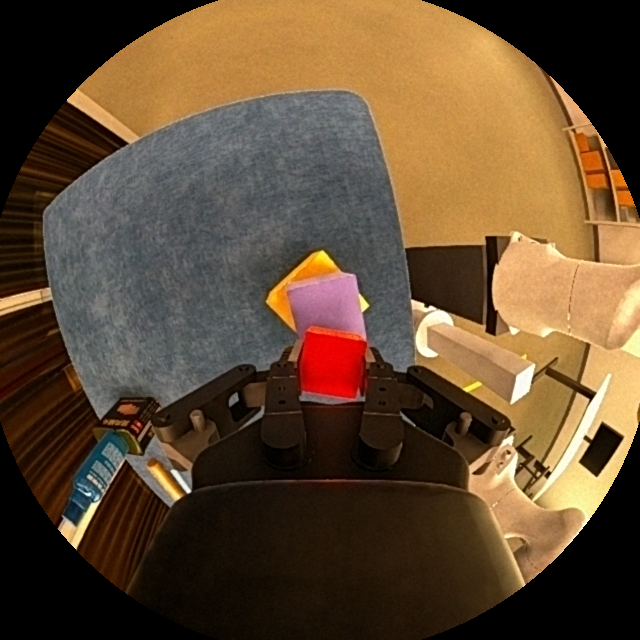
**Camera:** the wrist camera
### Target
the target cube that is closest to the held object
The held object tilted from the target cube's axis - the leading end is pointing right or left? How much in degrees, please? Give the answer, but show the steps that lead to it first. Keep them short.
Leading end at (331, 354)
30 mm back along its center line: (331, 365)
If it were straight, that would be at (341, 374)
The difference has a component of 9.8 px left
At about 1.68 px/mm, that's 9.8 / 1.68 = 5.8 mm
Its back end leans asin(5.8 / 30) = 11° that way, so its leading end points right
Answer: right, 11°
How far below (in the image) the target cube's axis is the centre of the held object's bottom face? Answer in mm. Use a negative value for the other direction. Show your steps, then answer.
Leading end at (331, 354), target cube at (328, 316)
Gap along the axis ≈ 9.9 mm
Pushed straight on, it lands at (328, 349)
Its miss has a component of 33.2 px toward the bottom of the picture
Scale that way ≈ 1.31 px/mm
Offset = 33.2 / 1.31 = 25.3 mm
Answer: 25.3
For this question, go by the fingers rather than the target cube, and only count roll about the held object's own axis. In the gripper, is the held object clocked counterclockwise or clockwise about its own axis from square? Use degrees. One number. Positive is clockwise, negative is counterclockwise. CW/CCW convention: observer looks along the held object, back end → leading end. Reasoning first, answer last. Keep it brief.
Across its leading end, its midline runs from (307, 350) to (355, 358)
Square in the fingers, that would run from (306, 354) to (355, 354)
So it's rolled about 9° clockwise
Answer: 9
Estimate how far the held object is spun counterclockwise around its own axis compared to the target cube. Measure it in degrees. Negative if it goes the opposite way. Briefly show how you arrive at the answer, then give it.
Across its leading end, its midline runs from (307, 350) to (355, 358)
Matched to the target cube, that would run from (307, 359) to (355, 349)
So it's rolled about 22° clockwise
Answer: -22
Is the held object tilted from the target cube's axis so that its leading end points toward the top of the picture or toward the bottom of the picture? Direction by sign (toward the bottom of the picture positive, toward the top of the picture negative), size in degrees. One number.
11
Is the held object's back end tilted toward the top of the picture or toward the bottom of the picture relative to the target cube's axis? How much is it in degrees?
up, 11°
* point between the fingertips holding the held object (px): (331, 356)
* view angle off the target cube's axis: 17°
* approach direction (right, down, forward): [-0.15, -0.25, 0.96]
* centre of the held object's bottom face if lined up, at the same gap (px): (331, 319)
